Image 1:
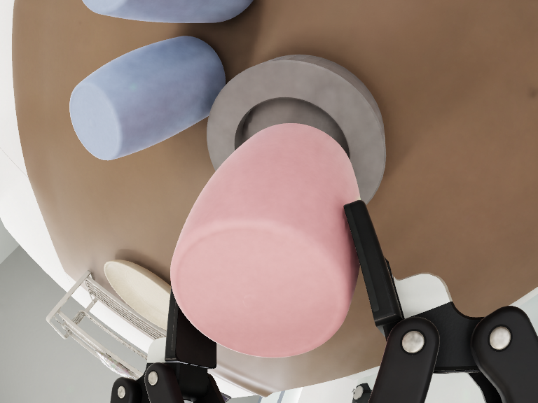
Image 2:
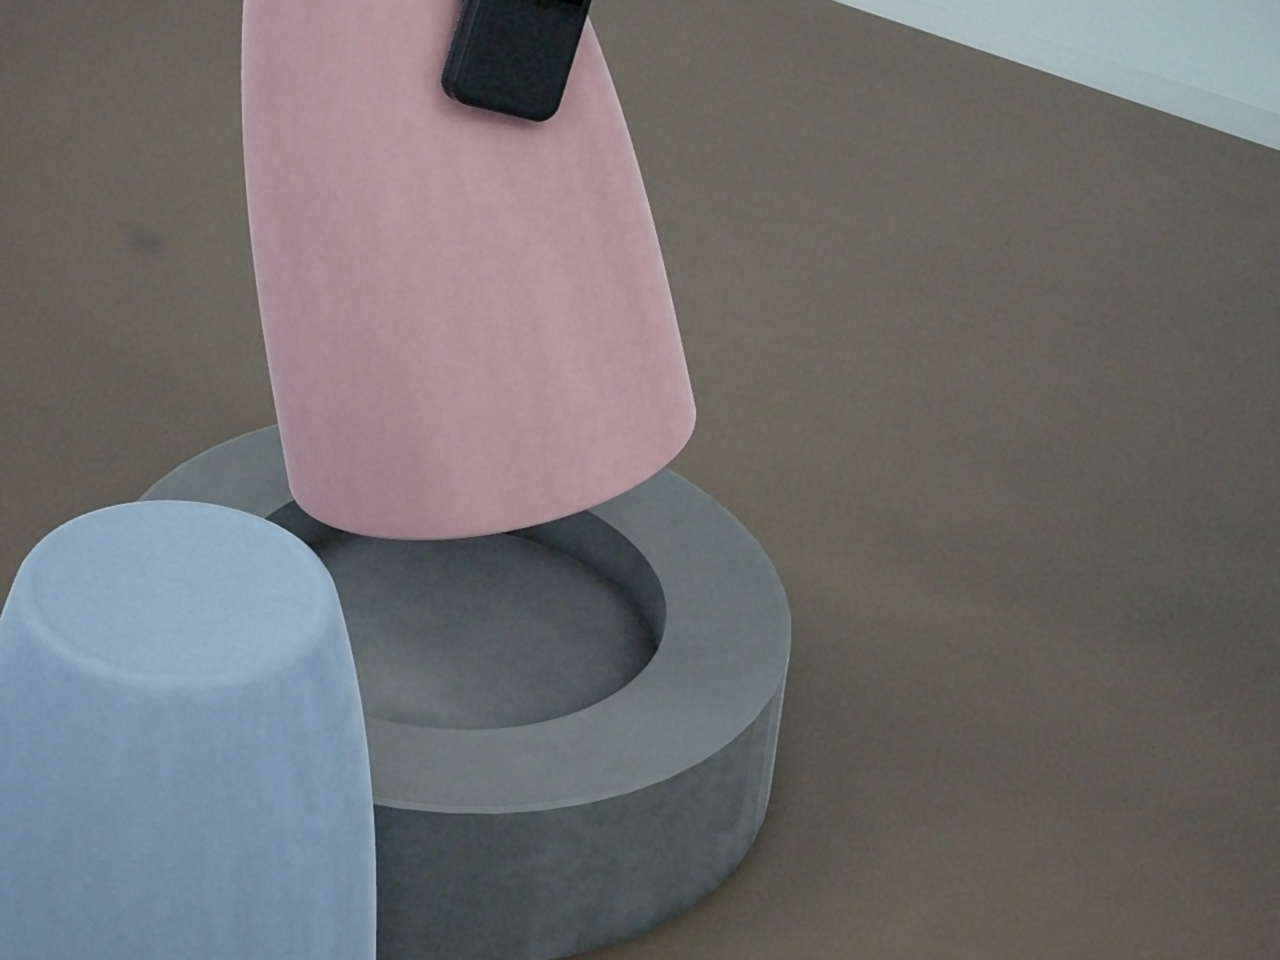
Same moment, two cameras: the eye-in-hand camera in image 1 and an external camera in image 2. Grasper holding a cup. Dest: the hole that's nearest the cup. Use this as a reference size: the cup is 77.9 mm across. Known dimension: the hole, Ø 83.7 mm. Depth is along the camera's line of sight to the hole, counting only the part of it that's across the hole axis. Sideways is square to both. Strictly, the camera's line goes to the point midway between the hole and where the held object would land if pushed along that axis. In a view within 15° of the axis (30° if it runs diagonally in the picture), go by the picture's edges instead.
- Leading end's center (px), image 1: (291, 186)
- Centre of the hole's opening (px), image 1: (289, 155)
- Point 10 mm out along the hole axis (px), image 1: (285, 162)
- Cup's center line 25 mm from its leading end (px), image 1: (287, 201)
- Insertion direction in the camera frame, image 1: [0.33, -0.57, 0.75]
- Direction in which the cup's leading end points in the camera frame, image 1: [0.17, -0.36, 0.92]
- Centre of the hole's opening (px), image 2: (447, 596)
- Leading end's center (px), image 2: (492, 448)
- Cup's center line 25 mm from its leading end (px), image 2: (469, 327)
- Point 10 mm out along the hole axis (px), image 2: (451, 553)
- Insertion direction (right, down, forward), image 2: [-0.10, 0.82, 0.56]
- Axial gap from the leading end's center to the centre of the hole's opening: 28.0 mm
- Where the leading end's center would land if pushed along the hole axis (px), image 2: (481, 569)
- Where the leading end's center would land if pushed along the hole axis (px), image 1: (302, 165)

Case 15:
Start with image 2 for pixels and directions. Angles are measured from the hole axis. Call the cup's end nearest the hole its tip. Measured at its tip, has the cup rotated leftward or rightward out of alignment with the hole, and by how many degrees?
Rightward, 15.0°

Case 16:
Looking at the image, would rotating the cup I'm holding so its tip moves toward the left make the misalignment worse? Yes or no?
No

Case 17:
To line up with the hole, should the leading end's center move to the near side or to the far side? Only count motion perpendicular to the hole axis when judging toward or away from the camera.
Near side

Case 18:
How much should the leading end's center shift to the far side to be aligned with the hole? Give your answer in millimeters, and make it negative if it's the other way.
-9.8

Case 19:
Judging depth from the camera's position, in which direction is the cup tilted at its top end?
Away from the camera's position

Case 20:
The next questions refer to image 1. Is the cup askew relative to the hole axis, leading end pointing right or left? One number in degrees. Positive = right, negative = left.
-2.2

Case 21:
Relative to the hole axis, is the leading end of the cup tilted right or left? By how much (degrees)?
2.2° left
